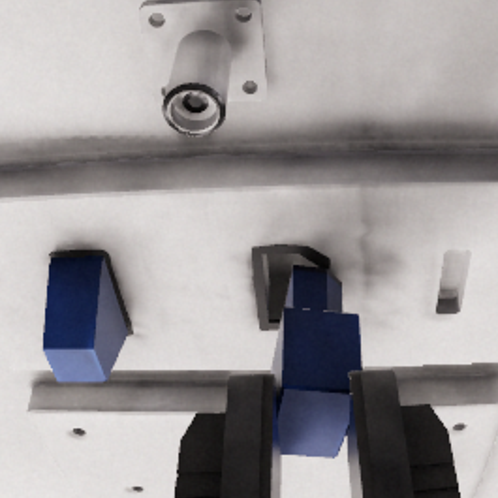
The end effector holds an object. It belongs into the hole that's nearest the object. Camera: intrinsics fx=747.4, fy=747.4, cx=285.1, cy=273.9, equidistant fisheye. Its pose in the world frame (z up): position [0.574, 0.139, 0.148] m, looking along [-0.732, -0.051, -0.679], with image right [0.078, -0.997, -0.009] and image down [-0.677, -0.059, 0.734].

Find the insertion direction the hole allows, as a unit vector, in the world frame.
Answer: [0.00, 0.00, -1.00]

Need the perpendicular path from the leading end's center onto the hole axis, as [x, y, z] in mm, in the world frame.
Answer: [0.2, 3.4, 0.0]

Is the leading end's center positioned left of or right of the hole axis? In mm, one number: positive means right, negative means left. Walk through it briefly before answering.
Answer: Leading end at (311, 300), hole at (292, 289)
Gap along the axis ≈ 2.1 mm
Pushed straight in, it lands at (310, 291)
Its miss has a component of 18.7 px right
Scale that way ≈ 5.62 px/mm
Offset = 18.7 / 5.62 = 3.3 mm
Answer: 3.3

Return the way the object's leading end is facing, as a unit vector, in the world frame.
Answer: [0.01, -0.01, -1.00]

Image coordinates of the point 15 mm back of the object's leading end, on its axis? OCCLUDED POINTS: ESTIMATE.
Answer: (311, 370)

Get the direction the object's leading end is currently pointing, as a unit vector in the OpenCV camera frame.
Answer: [0.02, -0.74, 0.67]

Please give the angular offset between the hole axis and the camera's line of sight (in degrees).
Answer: 48

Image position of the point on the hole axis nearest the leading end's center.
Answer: (292, 298)

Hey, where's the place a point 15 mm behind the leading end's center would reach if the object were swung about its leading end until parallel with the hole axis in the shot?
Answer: (312, 369)
